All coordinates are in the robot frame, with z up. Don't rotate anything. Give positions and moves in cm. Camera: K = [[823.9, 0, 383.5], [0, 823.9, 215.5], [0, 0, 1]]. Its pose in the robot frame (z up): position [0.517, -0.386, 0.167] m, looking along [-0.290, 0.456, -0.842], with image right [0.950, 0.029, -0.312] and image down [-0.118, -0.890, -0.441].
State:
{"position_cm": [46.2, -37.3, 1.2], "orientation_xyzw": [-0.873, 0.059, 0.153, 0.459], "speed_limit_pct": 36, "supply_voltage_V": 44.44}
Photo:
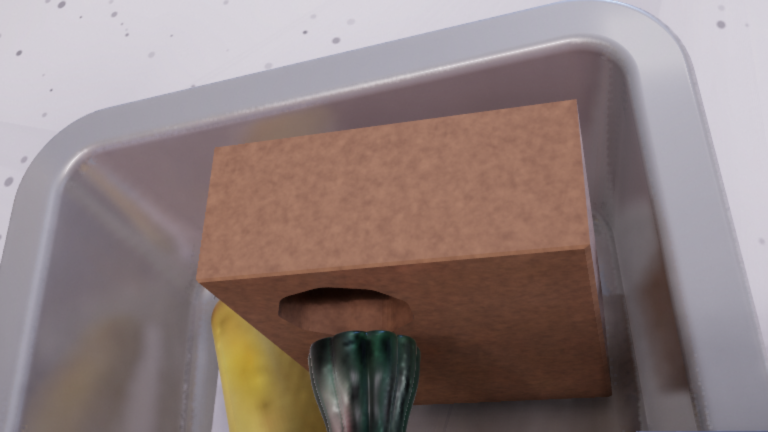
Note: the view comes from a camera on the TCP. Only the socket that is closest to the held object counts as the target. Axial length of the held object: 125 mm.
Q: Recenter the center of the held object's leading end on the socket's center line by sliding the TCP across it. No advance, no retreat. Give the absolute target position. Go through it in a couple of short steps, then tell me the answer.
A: Now at [46.2, -37.3, 1.2]
Move by [-0.5, 0.0, -0.1]
x: 46.2 - 0.5 = 45.7
y: -37.3 + 0.0 = -37.3
z: 1.2 - 0.1 = 1.1
Final answer: [45.7, -37.3, 1.1]
